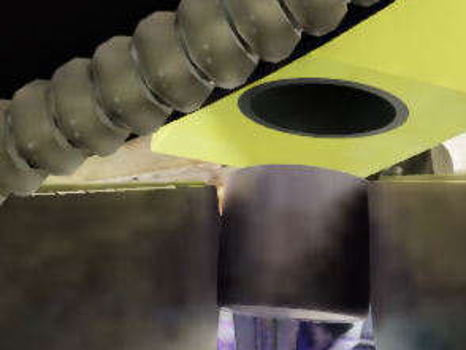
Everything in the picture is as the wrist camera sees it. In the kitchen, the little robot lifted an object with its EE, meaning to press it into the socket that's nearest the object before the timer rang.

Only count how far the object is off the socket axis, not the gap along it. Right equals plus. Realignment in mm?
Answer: 2.0 mm
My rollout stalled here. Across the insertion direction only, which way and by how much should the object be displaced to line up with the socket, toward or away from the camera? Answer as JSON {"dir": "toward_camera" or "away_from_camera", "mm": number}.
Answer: {"dir": "away_from_camera", "mm": 3.5}
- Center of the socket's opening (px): (322, 111)
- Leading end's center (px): (300, 185)
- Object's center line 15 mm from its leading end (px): (289, 314)
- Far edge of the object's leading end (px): (300, 203)
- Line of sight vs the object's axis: 75°
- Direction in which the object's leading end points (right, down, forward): [0.09, -0.94, 0.32]
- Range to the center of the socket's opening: 9.1 cm
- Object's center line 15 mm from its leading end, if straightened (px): (290, 315)
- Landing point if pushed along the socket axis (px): (307, 100)
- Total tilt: 1°
